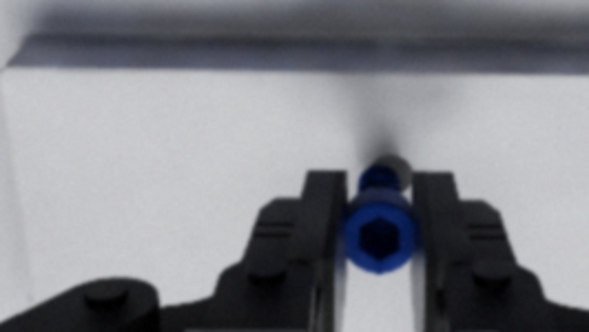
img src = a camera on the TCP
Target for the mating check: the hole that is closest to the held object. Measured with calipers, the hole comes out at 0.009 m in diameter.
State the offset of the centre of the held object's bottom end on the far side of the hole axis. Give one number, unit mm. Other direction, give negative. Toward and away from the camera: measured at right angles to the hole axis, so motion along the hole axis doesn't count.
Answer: 0
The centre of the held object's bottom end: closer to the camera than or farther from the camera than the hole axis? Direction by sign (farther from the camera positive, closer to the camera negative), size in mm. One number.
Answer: 0
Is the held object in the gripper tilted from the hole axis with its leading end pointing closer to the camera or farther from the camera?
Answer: Farther
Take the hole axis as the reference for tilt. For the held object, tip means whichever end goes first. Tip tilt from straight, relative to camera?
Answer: 14° away from the camera.
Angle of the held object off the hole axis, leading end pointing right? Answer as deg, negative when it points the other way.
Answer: -1
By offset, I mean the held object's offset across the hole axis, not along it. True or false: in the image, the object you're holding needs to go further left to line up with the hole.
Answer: False
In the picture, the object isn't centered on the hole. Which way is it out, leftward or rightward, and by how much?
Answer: Leftward, 2 mm
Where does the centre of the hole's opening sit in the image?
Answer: (390, 175)
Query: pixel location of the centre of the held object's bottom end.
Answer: (378, 183)
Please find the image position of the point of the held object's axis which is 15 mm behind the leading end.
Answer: (379, 210)
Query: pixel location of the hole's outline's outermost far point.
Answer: (390, 194)
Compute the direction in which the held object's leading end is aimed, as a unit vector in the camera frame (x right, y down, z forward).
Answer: [-0.01, -0.16, 0.99]
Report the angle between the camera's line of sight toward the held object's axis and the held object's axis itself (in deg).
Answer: 19
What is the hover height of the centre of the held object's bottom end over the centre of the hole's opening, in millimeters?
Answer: 3
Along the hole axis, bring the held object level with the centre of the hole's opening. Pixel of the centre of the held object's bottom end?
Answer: (378, 175)
